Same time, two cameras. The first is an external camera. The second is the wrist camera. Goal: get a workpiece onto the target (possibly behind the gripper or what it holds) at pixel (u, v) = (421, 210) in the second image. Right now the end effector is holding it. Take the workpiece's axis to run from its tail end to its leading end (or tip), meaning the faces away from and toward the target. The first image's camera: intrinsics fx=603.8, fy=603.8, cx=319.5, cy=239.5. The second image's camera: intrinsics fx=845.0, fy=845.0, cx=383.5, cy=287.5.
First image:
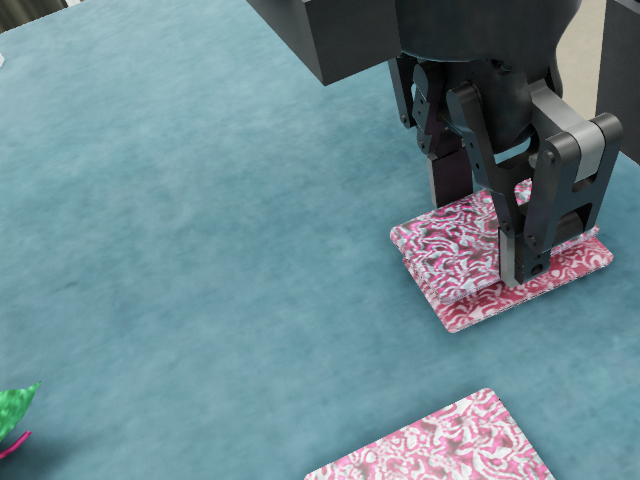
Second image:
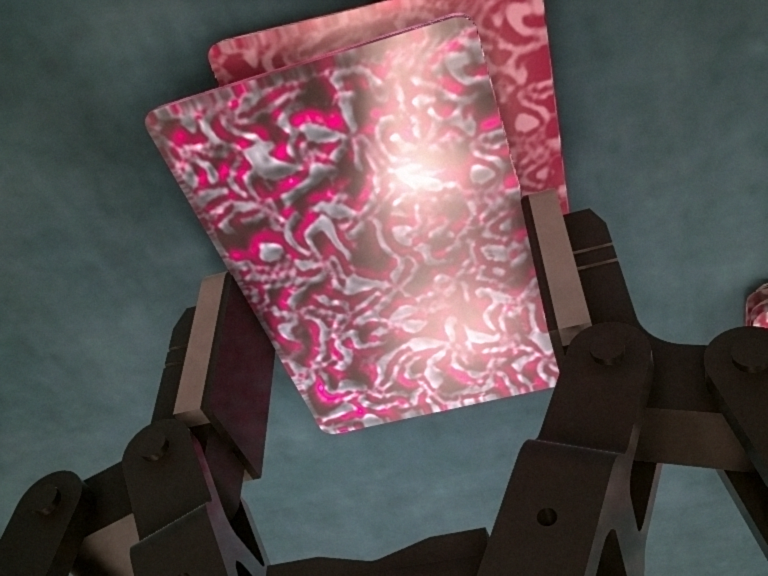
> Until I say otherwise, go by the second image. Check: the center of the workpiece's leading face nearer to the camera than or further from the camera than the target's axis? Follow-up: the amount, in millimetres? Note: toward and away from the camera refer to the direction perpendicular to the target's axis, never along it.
Further, 4.0 mm

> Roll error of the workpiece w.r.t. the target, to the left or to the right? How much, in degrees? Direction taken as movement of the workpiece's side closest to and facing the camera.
Left, 4.3°

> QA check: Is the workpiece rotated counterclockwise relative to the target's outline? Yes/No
Yes

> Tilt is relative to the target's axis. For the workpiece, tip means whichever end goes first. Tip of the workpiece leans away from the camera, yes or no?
Yes

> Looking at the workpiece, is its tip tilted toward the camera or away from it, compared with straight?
away

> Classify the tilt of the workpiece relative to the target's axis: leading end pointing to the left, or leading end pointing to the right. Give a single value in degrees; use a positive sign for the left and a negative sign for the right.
-0.7

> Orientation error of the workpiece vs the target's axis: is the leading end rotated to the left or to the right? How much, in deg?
Right, 0.7°
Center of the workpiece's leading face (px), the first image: (489,234)
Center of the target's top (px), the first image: (503,255)
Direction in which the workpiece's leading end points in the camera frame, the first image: [0.18, 0.70, 0.69]
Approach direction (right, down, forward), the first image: [0.23, 0.68, 0.69]
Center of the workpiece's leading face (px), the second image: (386,259)
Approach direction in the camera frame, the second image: [-0.02, -0.70, 0.72]
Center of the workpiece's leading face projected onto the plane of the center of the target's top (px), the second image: (384,227)
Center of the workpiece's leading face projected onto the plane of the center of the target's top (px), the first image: (490,246)
